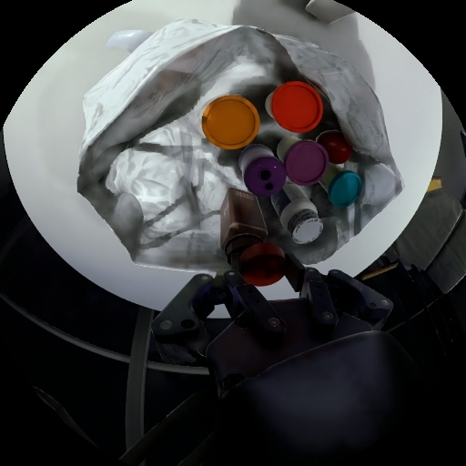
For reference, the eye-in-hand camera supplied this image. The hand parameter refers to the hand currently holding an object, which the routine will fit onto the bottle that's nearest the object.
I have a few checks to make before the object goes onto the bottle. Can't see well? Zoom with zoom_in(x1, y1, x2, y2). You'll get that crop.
zoom_in(190, 200, 310, 320)
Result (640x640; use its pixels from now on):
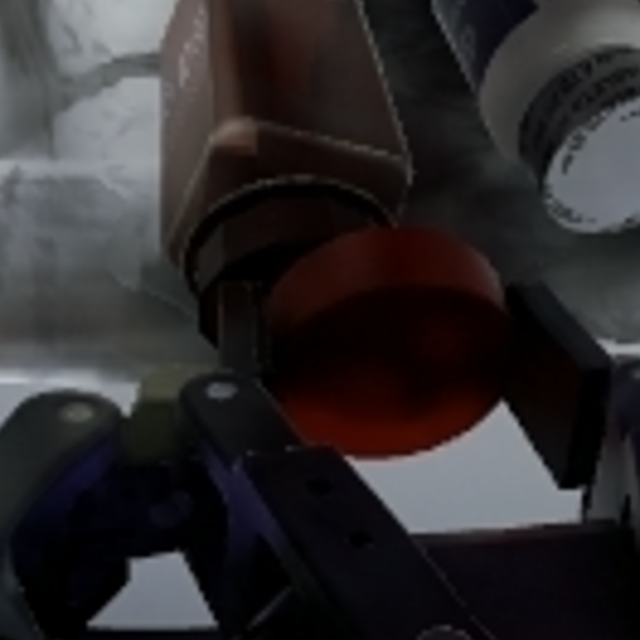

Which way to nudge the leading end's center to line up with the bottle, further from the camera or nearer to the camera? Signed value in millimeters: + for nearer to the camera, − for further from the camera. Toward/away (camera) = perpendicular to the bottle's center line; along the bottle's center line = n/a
-1

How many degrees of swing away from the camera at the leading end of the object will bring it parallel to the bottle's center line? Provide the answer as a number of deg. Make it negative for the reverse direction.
-9

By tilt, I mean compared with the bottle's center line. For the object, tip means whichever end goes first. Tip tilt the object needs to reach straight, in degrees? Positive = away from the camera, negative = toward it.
-9°
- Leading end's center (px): [383, 323]
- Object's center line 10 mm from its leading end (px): [391, 362]
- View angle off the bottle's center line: 51°
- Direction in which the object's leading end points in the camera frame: [-0.01, -0.54, 0.84]
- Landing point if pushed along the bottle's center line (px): [376, 293]
